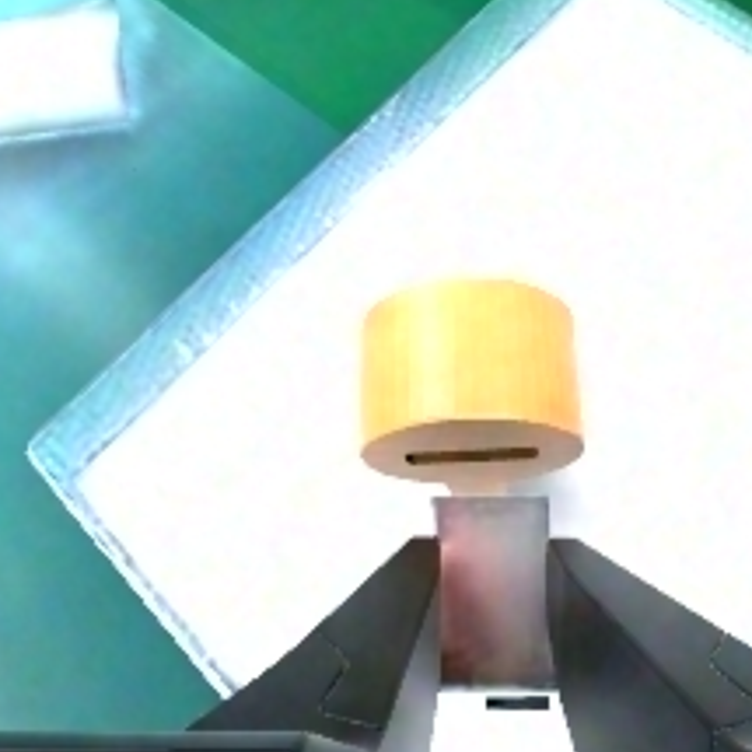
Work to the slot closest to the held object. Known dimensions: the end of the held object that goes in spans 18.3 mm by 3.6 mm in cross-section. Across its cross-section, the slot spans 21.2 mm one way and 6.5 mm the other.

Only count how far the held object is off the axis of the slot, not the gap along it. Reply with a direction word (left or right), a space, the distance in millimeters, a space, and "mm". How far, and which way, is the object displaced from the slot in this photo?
right 2.4 mm
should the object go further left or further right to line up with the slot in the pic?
further left
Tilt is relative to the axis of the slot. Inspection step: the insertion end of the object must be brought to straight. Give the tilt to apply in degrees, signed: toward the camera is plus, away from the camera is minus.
2.9°
